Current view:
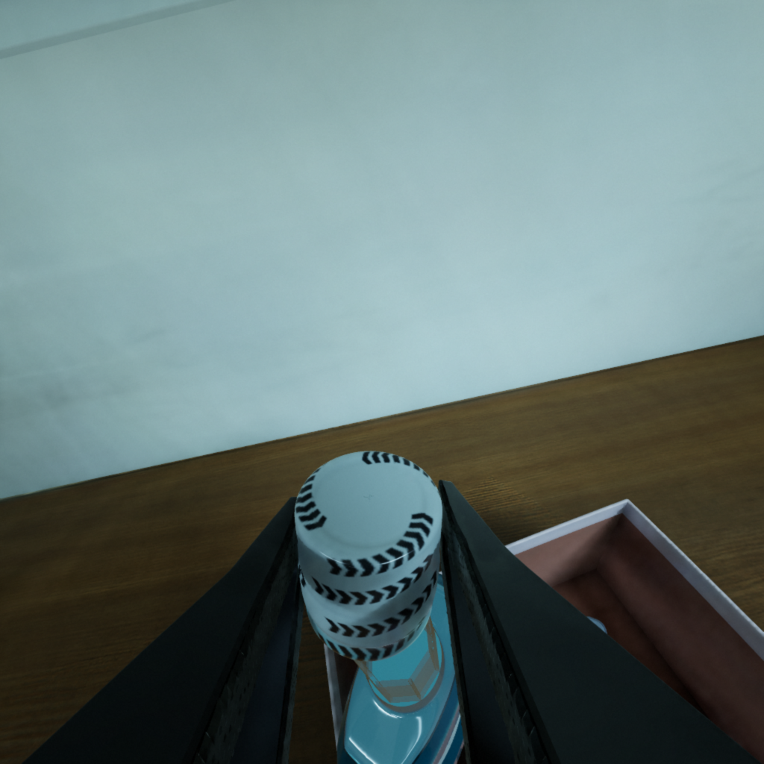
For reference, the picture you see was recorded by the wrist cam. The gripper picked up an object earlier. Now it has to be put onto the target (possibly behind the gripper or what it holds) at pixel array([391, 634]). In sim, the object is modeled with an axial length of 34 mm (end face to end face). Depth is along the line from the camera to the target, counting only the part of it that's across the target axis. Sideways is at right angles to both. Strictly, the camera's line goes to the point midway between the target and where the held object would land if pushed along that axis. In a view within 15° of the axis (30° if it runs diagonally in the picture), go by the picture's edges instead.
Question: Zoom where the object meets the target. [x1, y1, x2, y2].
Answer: [230, 450, 530, 750]
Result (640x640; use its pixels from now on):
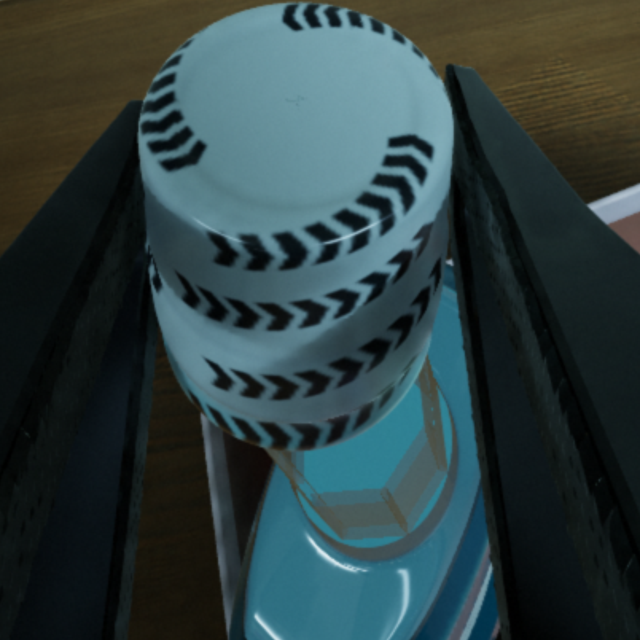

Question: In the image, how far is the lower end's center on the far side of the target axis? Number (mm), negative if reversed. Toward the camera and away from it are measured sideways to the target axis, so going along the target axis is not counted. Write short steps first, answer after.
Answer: Lower end at (298, 296), target at (344, 393)
Gap along the axis ≈ 30.7 mm
Pushed straight on, it lands at (340, 376)
Its miss has a component of 15.9 px farther from the camera
Scale that way ≈ 7.66 px/mm
Offset = 15.9 / 7.66 = 2.1 mm
So: 2.1

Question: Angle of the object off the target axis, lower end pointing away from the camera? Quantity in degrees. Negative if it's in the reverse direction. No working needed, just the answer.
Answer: -3

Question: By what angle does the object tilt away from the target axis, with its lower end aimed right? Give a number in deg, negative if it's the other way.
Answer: -15
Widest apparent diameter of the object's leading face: 278 px
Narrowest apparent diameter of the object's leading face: 268 px
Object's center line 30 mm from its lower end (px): (296, 125)
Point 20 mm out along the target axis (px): (319, 346)
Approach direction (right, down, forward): [0.18, 0.76, 0.63]
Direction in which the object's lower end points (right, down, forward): [-0.01, 0.87, 0.49]
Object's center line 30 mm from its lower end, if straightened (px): (235, 176)
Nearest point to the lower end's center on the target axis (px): (302, 315)
